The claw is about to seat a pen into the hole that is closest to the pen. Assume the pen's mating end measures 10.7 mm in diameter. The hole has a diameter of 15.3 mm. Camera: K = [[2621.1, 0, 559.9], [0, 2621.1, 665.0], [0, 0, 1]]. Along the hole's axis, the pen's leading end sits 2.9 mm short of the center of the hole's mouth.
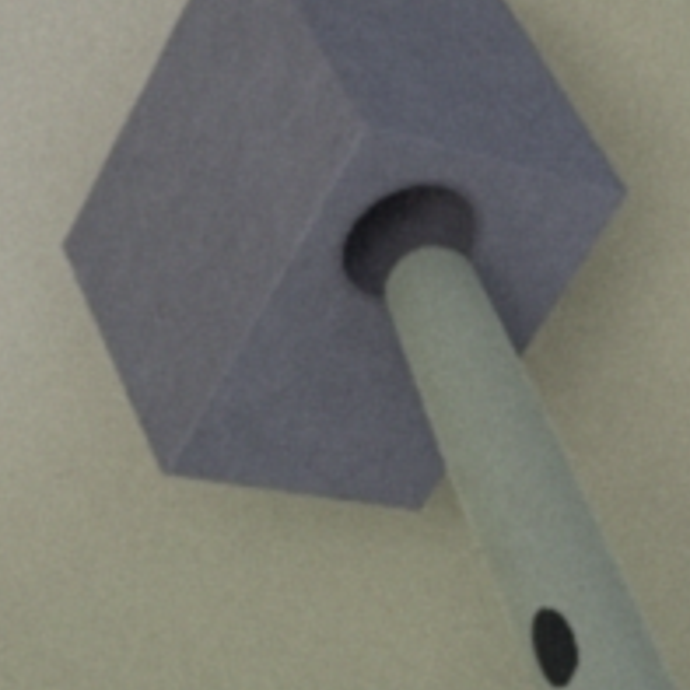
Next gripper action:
Swing the pen's back end 3.6 degrees to the right and 9.2 degrees away from the viewer, pivoting on its leading end. Move the pen 2.7 mm toward the viewer. Then push it straight in.

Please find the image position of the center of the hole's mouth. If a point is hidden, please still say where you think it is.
[409, 242]

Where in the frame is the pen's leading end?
[425, 276]

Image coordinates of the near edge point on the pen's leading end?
[408, 244]

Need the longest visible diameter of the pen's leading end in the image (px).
87

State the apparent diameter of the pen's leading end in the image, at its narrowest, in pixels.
69

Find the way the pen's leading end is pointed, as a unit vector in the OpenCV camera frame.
[-0.28, -0.67, 0.69]

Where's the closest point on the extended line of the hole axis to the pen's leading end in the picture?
[419, 259]

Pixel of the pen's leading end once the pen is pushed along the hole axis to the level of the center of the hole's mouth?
[415, 258]
